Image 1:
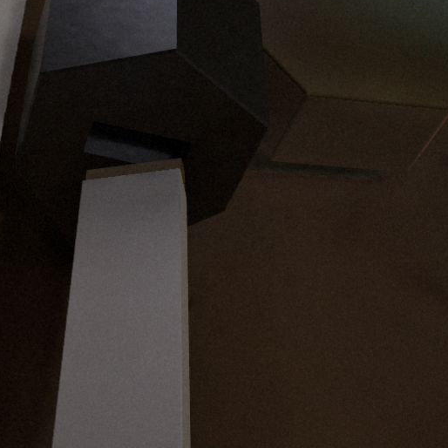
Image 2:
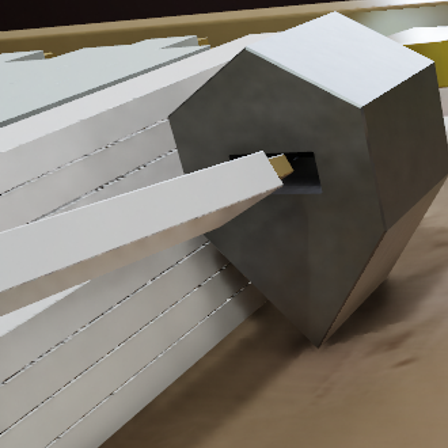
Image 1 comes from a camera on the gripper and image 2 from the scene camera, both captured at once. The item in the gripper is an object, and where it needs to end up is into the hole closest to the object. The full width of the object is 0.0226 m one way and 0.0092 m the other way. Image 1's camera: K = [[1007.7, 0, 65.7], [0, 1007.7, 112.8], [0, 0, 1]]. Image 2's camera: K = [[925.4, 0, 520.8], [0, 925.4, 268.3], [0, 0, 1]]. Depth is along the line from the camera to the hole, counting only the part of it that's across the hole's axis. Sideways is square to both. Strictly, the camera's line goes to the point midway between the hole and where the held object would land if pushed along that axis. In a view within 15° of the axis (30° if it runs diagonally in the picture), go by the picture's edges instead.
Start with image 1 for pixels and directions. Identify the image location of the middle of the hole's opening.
(137, 147)

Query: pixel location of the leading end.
(135, 171)

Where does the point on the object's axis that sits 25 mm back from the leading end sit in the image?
(131, 244)

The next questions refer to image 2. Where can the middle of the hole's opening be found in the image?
(275, 173)

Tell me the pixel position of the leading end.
(257, 183)

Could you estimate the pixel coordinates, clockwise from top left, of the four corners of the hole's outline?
(228, 154), (313, 151), (322, 193), (238, 195)

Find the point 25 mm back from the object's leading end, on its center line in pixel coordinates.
(190, 208)

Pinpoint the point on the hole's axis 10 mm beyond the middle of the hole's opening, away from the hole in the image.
(254, 187)

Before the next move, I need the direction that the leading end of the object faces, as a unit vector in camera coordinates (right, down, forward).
[0.33, -0.29, 0.90]

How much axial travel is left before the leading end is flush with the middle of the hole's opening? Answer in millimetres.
8 mm

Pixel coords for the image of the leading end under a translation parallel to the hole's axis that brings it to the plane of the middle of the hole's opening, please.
(274, 172)

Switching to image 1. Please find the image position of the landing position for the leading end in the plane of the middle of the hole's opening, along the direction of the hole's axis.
(136, 146)

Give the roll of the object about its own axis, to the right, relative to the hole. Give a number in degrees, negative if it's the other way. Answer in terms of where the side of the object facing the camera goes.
-27

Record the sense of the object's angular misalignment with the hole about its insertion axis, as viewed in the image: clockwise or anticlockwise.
anticlockwise

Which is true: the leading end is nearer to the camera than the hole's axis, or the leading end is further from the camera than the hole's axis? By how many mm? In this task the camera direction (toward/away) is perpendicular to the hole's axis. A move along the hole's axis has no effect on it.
0 mm

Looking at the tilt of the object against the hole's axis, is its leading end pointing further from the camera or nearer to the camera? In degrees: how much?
8 deg further

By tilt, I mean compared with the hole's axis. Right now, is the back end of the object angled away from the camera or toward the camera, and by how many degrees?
Toward the camera, 8 degrees
